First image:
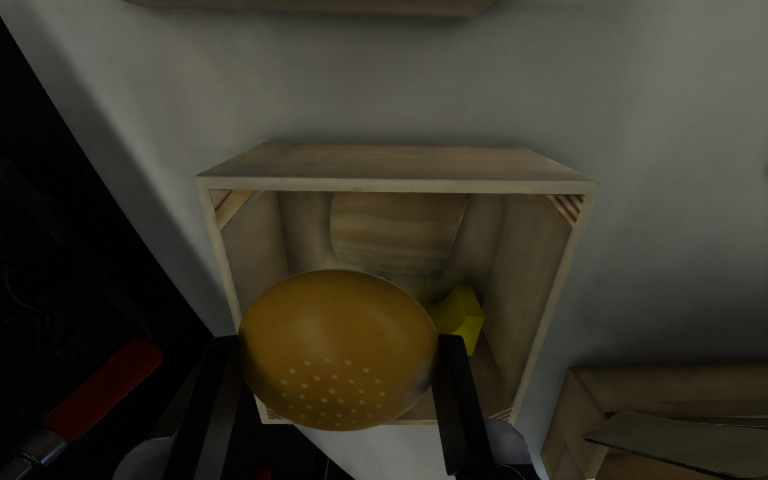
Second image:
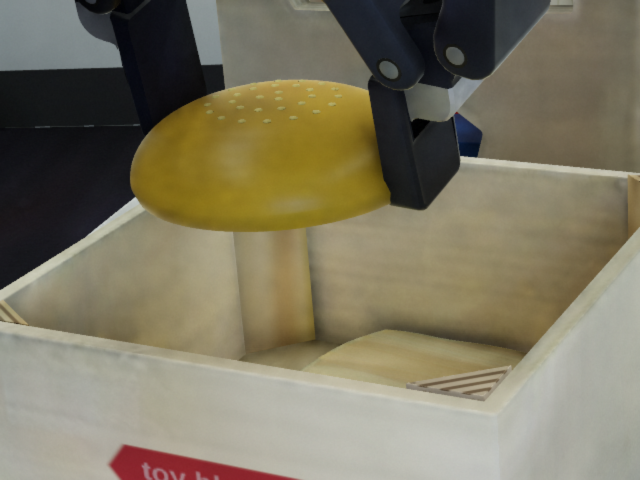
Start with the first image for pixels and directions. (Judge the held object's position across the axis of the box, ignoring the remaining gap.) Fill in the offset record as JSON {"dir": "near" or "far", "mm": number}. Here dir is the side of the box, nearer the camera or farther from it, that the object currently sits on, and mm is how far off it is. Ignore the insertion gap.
{"dir": "near", "mm": 5}
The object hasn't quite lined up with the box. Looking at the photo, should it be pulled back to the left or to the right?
It should be pulled back to the right.
